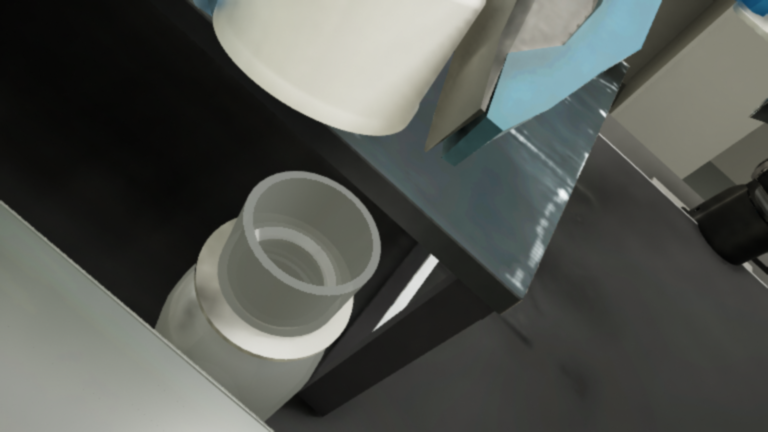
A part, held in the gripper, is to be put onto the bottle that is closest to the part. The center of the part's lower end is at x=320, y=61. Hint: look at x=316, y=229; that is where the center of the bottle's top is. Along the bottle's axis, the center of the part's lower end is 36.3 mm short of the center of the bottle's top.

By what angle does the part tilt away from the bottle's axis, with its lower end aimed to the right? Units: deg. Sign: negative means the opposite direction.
0
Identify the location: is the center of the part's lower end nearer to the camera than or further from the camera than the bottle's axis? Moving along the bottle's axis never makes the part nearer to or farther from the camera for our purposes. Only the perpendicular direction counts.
Further
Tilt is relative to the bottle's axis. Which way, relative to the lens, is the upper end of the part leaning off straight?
Away from the lens
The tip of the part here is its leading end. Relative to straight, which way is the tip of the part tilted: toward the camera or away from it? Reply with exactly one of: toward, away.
toward
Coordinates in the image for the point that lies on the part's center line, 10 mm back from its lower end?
x=344, y=16
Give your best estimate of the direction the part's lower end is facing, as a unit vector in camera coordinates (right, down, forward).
[-0.50, 0.65, 0.57]
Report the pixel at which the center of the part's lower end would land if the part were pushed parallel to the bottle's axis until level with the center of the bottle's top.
x=263, y=175
